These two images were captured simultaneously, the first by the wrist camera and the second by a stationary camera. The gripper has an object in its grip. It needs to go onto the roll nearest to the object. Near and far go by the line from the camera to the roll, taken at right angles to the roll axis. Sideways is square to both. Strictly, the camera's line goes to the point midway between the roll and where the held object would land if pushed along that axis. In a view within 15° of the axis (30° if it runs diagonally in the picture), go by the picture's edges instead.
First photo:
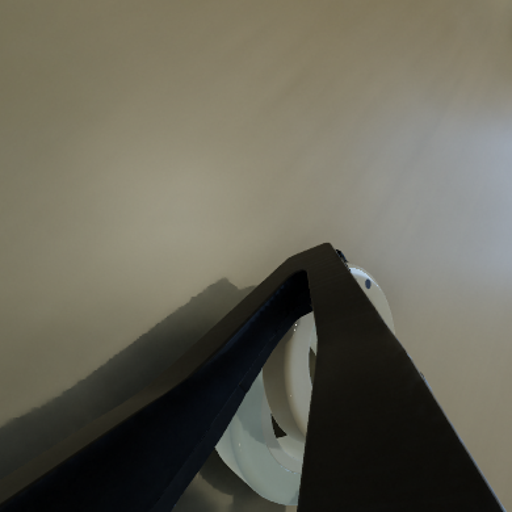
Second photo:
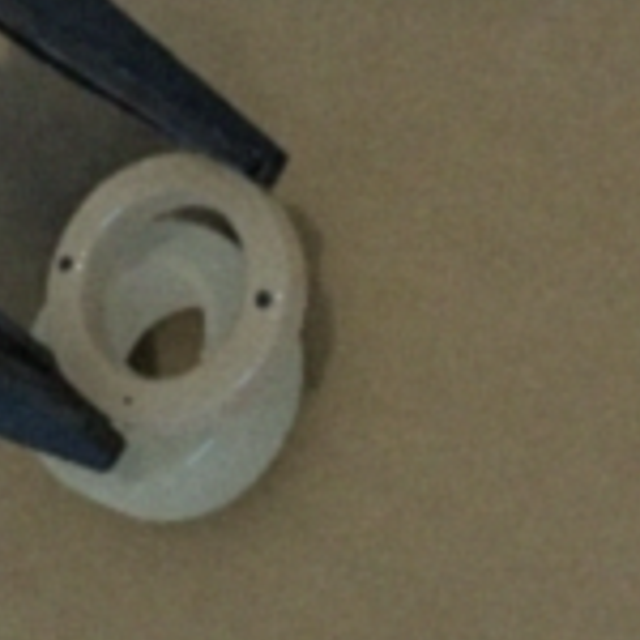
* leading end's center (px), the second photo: [183, 293]
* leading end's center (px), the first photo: [324, 348]
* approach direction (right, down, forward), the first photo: [-0.60, 0.19, 0.78]
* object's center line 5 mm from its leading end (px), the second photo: [167, 285]
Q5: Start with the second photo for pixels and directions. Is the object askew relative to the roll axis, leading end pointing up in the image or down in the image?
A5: up
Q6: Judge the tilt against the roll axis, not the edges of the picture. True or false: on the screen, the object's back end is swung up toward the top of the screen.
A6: False
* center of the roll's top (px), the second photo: [130, 342]
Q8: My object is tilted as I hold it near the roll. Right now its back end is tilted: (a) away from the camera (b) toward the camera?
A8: b
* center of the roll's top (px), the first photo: [318, 398]
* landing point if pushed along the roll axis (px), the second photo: [199, 307]
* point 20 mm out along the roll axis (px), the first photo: [376, 421]
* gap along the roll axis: 5.2 mm
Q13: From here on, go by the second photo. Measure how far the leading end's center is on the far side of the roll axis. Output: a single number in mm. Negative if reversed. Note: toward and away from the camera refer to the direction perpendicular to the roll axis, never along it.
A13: -6.7
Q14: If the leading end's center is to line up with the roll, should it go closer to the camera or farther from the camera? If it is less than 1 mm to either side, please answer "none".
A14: farther
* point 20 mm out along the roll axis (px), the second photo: [56, 288]
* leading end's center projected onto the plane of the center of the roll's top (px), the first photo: [311, 345]
